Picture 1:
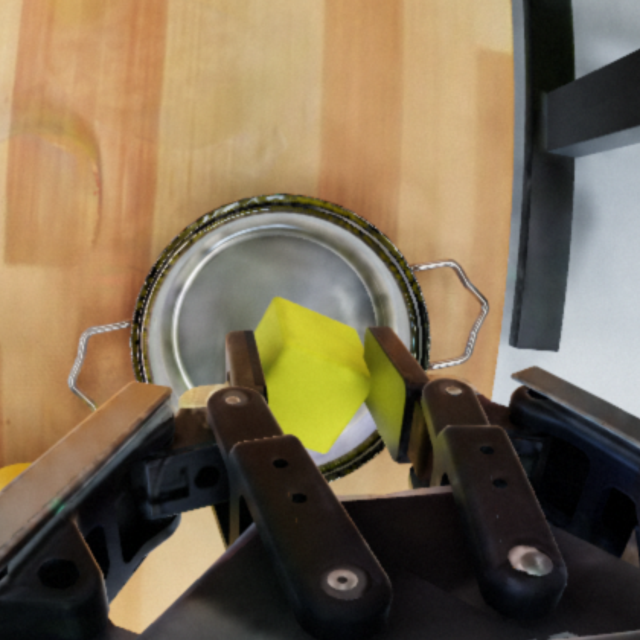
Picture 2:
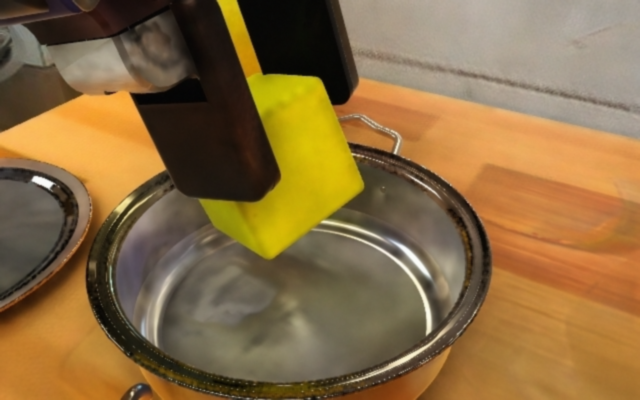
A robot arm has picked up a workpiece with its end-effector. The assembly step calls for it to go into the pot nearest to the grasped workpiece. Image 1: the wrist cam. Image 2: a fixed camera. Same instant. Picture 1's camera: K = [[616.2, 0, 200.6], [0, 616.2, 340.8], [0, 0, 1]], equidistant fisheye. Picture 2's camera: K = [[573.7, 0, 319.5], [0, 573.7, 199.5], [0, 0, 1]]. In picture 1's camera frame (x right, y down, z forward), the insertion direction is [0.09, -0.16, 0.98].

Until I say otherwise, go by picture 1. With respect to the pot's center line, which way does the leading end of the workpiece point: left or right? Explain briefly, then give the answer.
Leading end at (294, 348)
20 mm back along its center line: (303, 385)
If it were straight, that would be at (298, 361)
The difference has a component of 6.5 px right
At about 3.54 px/mm, that's 6.5 / 3.54 = 1.8 mm
Its tail end leans asin(1.8 / 20) = 5° that way, so its leading end points left
Final answer: Left
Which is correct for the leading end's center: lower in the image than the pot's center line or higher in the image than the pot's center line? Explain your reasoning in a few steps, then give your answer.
Leading end at (294, 348), pot at (281, 348)
Gap along the axis ≈ 10.0 mm
Pushed straight in, it lands at (292, 343)
Its miss has a component of 5.2 px toward the top of the picture
Scale that way ≈ 3.02 px/mm
Offset = 5.2 / 3.02 = 1.7 mm
Final answer: Higher
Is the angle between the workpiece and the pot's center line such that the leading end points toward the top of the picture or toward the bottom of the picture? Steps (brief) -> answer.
Leading end at (294, 348)
20 mm back along its center line: (303, 385)
If it were straight, that would be at (298, 361)
The difference has a component of 25.1 px toward the bottom of the picture
At about 3.48 px/mm, that's 25.1 / 3.48 = 7.2 mm
Its tail end leans asin(7.2 / 20) = 21° that way, so its leading end points toward the top of the picture
Final answer: Up
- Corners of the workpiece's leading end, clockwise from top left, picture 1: (274, 292), (357, 328), (312, 398), (232, 369)
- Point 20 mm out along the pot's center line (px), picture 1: (283, 360)
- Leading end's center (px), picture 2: (288, 210)
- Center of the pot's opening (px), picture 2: (291, 232)
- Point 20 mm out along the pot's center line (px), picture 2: (288, 166)
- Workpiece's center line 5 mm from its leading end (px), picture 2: (279, 193)
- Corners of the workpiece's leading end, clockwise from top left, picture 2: (214, 229), (302, 168), (368, 189), (269, 264)
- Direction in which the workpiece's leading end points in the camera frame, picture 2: [0.37, 0.81, 0.46]
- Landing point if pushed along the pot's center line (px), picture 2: (289, 242)
